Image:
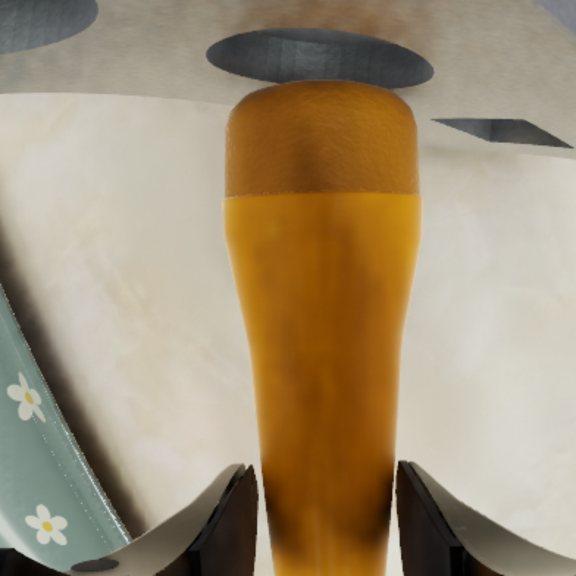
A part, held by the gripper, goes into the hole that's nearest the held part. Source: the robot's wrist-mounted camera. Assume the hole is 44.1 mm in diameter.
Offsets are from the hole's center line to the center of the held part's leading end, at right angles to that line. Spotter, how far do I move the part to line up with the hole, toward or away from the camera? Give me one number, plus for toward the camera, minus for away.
+18 mm
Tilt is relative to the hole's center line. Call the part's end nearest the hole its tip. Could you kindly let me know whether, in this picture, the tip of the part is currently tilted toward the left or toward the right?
The tip is tilted toward the left.
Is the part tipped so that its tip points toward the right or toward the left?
Its tip points toward the left.
